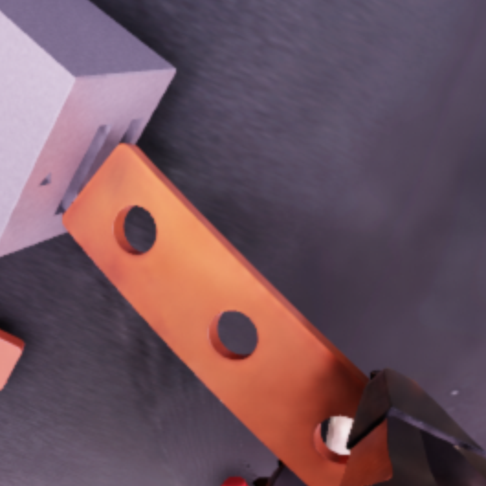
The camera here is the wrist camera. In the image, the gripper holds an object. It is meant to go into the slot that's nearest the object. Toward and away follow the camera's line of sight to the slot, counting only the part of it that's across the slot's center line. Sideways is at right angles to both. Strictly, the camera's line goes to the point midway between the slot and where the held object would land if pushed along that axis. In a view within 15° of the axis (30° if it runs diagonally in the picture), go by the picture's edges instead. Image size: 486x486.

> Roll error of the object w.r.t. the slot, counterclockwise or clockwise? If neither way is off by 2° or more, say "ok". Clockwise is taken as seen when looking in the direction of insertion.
Clockwise
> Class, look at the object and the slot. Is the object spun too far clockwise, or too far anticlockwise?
clockwise
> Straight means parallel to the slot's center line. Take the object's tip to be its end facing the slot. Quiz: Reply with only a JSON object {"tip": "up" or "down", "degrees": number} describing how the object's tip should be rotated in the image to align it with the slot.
{"tip": "down", "degrees": 6}
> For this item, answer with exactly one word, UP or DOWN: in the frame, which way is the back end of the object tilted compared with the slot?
DOWN
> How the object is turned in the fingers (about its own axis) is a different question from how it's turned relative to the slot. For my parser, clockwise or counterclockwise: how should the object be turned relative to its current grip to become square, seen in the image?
counterclockwise
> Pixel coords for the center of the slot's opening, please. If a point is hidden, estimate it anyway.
(82, 170)
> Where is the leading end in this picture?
(94, 180)
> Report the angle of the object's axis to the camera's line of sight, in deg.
67
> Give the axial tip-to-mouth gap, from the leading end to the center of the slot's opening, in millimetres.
4
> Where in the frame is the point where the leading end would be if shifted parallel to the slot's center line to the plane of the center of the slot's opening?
(82, 170)
